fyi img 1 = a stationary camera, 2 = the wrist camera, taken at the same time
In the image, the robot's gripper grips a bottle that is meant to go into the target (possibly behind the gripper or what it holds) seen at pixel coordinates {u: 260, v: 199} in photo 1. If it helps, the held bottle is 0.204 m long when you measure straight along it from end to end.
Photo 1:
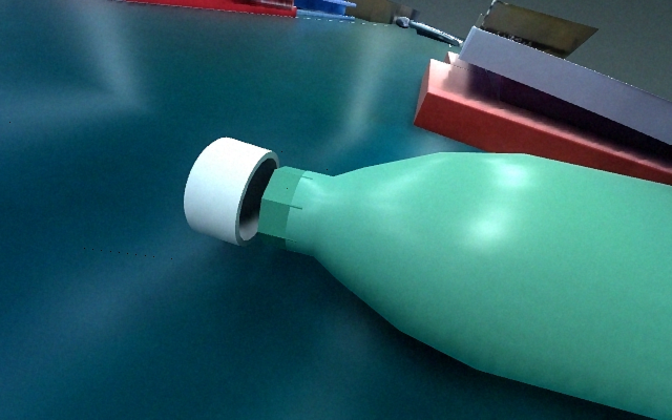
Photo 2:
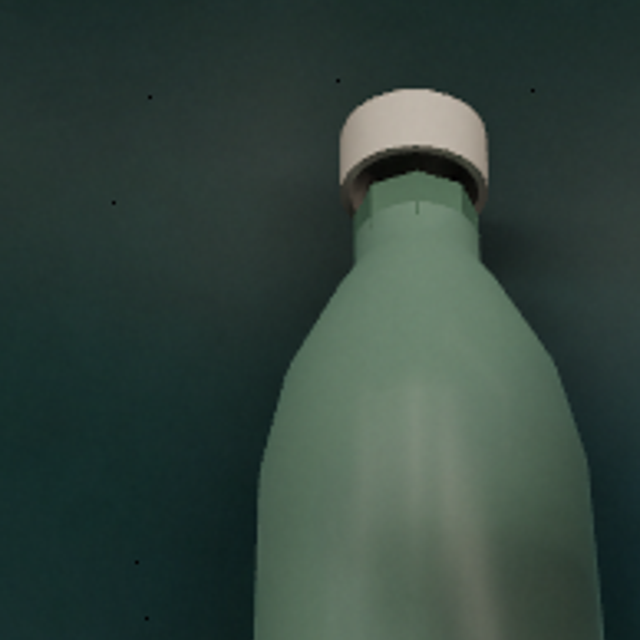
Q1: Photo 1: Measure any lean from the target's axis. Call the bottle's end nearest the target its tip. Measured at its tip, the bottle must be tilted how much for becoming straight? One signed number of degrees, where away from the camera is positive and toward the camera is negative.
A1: -3°

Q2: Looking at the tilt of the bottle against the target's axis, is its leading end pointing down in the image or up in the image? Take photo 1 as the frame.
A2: down

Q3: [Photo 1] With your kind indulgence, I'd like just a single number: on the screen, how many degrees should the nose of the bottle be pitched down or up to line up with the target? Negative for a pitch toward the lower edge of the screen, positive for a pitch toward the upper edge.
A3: +4°
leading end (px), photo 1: [275, 204]
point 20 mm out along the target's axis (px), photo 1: [321, 218]
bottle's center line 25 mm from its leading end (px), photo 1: [353, 223]
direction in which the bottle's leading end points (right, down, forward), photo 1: [-0.97, -0.24, 0.06]
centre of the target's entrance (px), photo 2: [414, 194]
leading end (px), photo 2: [415, 214]
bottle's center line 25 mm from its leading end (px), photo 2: [418, 312]
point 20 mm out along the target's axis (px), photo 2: [415, 276]
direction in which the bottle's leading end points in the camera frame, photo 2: [-0.02, -0.89, 0.46]
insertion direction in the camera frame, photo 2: [-0.01, -0.92, 0.39]
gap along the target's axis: 4.7 mm
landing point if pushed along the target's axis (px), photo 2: [415, 196]
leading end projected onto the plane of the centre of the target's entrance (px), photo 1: [260, 199]

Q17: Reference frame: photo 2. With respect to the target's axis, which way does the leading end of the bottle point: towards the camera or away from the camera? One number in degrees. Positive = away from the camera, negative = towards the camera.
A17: 5
